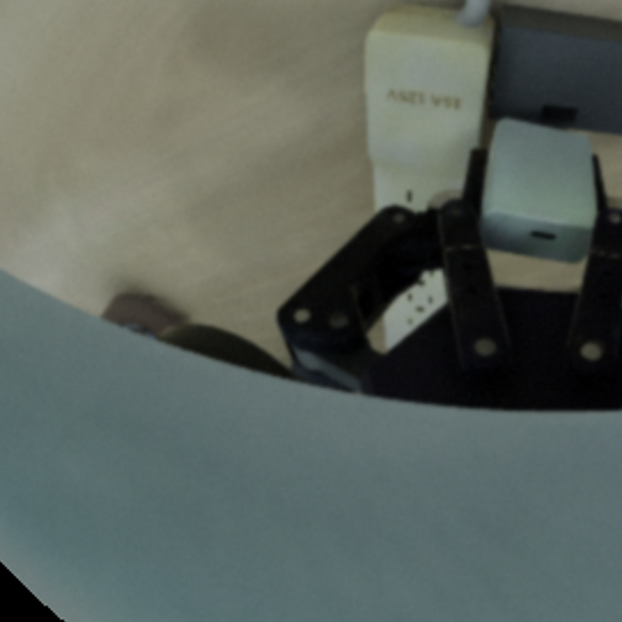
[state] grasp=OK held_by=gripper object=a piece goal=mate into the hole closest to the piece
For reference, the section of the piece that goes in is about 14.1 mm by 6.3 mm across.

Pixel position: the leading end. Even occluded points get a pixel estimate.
(539, 121)
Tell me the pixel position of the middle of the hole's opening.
(559, 113)
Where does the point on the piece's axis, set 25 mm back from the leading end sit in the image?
(539, 162)
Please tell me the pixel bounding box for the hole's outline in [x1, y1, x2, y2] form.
[540, 104, 578, 123]
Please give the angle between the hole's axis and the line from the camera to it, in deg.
33°
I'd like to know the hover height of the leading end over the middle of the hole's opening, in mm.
3.0 mm
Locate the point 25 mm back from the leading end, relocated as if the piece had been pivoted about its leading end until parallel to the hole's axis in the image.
(542, 157)
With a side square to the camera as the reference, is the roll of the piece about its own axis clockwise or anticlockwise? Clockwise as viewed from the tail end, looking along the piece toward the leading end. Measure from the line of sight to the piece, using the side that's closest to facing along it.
Clockwise
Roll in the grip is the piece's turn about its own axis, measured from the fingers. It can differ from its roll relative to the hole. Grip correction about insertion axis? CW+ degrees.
-12°
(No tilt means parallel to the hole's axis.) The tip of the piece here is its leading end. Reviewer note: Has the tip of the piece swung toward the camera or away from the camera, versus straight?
The tip has swung 5° toward the camera.
